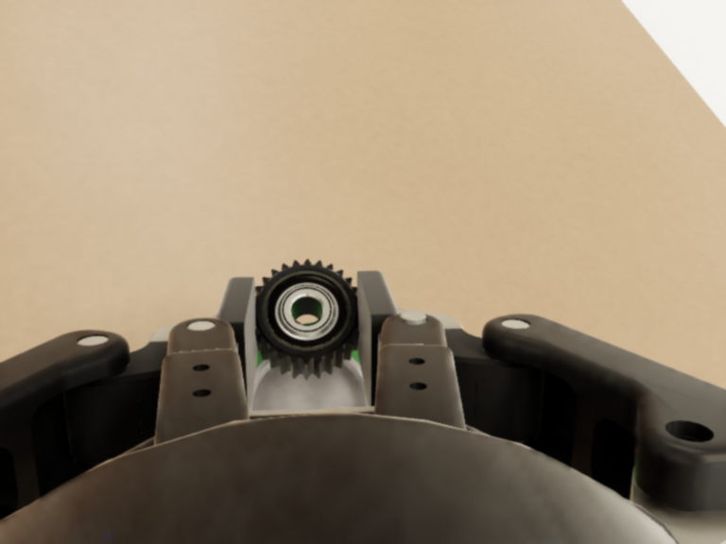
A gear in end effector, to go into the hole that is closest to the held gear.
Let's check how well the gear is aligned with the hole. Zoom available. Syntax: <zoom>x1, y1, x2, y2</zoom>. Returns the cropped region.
<zoom>80, 114, 510, 544</zoom>
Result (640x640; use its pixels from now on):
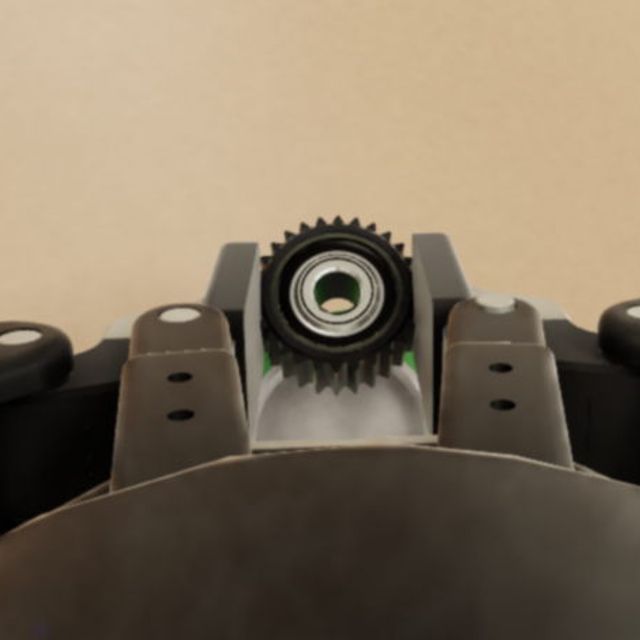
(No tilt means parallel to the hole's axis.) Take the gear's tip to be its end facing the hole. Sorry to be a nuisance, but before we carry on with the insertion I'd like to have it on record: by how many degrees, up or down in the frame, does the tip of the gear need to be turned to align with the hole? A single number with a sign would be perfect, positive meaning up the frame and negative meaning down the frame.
+6.5°
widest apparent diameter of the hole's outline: 176 px
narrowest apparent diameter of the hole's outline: 173 px
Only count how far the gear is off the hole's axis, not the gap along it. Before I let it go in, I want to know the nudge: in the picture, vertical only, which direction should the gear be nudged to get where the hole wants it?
Down
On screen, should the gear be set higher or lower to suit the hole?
lower
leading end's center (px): (337, 319)
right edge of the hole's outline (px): (428, 431)
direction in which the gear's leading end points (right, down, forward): [-0.06, 0.46, 0.89]
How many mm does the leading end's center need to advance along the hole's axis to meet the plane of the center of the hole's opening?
Can't tell exactly from nearly end-on: about 0 to 18 mm. A look from the side would settle it.
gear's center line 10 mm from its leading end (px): (337, 295)
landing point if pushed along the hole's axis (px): (337, 334)
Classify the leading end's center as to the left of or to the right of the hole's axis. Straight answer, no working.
left
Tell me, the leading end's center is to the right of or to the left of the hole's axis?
left
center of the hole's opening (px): (341, 430)
